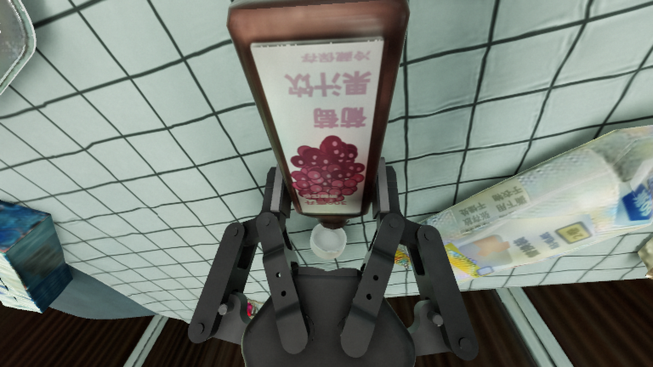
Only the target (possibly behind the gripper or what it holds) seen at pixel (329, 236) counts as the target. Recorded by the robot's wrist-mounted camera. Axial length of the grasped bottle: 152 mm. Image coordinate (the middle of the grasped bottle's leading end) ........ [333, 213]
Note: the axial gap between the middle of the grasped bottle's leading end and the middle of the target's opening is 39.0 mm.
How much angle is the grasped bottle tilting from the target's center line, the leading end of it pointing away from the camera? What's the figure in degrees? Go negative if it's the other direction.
15.6
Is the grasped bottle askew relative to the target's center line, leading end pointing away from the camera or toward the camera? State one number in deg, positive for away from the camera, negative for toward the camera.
15.6
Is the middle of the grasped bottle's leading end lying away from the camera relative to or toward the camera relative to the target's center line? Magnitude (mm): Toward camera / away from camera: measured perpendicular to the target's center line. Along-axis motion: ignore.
toward, 4 mm
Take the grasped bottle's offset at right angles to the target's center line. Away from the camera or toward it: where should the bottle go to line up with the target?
Away from it
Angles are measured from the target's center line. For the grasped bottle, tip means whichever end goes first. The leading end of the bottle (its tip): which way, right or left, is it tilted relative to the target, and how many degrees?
Right, 9.3°
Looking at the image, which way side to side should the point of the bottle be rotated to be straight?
Left
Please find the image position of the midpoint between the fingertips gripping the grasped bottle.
[330, 166]
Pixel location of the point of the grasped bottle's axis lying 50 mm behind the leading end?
[331, 179]
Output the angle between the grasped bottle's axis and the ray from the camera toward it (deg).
28.7 degrees
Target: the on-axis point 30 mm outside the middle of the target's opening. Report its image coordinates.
[334, 217]
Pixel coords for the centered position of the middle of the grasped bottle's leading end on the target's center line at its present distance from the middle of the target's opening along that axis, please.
[336, 211]
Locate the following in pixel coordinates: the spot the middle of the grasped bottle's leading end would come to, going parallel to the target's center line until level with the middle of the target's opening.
[326, 238]
